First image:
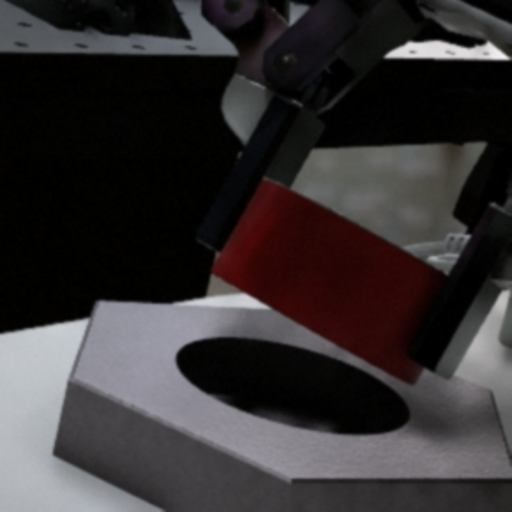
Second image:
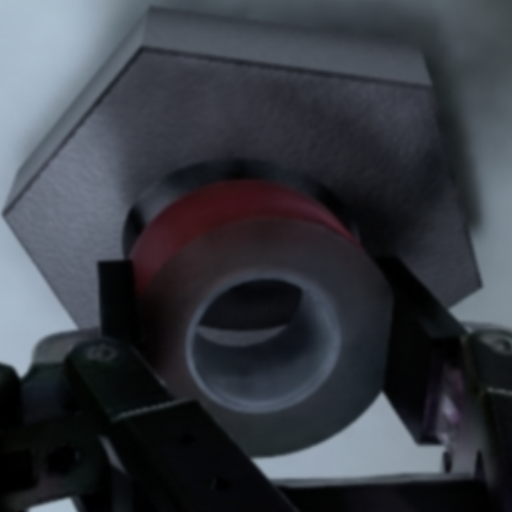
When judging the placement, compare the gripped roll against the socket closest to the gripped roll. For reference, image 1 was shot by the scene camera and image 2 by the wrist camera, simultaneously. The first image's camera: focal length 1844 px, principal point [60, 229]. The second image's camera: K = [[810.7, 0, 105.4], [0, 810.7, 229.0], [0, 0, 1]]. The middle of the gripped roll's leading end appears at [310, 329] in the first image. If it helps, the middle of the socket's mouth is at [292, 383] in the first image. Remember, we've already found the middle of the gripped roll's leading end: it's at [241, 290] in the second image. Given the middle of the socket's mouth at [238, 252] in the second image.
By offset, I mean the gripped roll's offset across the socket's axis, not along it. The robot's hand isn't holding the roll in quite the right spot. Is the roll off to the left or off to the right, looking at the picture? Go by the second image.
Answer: It's off to the right.

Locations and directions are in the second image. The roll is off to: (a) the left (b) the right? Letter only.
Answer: b

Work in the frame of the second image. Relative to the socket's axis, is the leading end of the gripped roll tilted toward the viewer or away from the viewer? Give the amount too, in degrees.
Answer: away, 20 degrees

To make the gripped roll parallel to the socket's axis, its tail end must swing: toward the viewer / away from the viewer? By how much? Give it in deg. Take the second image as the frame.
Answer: away, 20 degrees

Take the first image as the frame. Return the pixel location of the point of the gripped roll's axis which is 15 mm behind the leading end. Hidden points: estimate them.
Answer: [343, 271]

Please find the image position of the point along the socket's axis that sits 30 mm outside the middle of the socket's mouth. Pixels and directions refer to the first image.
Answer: [323, 259]

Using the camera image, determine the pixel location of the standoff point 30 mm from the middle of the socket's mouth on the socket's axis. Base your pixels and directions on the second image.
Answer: [236, 350]

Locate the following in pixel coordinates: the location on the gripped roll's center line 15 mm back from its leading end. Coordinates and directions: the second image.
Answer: [254, 321]

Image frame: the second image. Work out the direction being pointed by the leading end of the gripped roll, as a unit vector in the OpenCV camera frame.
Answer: [-0.02, -0.34, 0.94]

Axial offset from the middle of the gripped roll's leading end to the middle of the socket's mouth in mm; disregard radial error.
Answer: 13 mm

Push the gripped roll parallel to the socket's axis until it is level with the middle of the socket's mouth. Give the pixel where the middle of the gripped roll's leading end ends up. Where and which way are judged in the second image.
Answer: [242, 250]

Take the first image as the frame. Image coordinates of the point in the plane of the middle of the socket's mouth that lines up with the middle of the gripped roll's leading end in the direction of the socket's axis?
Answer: [297, 384]
